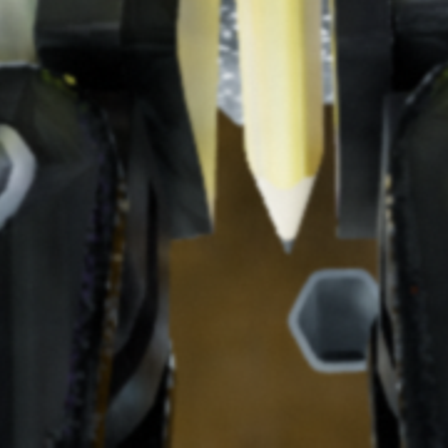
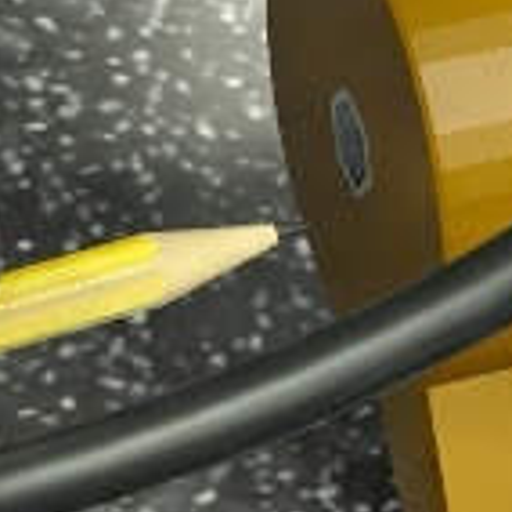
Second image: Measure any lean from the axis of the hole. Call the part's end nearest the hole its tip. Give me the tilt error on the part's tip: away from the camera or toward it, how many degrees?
Toward the camera, 5°
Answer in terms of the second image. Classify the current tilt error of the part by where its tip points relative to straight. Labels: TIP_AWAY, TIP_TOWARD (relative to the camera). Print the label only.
TIP_TOWARD
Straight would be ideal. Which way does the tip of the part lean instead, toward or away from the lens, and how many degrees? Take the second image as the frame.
Toward the lens, 5°
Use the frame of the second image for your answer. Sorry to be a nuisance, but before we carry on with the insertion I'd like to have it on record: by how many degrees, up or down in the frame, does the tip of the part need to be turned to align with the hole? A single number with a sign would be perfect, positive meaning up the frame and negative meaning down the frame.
-4°
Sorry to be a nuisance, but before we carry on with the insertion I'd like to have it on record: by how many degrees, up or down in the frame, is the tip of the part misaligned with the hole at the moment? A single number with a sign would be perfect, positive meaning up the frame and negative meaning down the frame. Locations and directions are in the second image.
+4°
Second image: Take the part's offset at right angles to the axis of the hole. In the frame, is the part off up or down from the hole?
down
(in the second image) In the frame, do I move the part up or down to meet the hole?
up
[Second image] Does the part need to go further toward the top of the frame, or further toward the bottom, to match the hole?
Further toward the top
